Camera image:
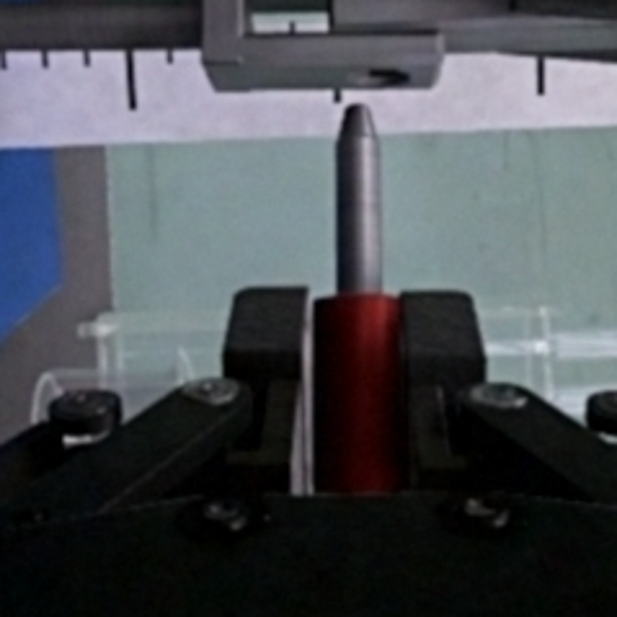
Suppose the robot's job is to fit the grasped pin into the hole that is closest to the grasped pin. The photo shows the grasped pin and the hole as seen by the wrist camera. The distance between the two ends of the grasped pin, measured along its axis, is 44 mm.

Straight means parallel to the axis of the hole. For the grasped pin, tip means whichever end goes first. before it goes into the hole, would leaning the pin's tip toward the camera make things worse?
no
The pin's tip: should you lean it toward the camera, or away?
toward
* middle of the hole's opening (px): [379, 76]
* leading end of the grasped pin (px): [356, 105]
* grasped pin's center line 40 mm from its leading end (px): [361, 477]
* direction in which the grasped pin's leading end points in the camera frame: [-0.02, -0.97, 0.24]
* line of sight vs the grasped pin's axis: 71 degrees
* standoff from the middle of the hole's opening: 0.0033 m
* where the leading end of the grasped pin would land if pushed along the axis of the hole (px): [356, 76]
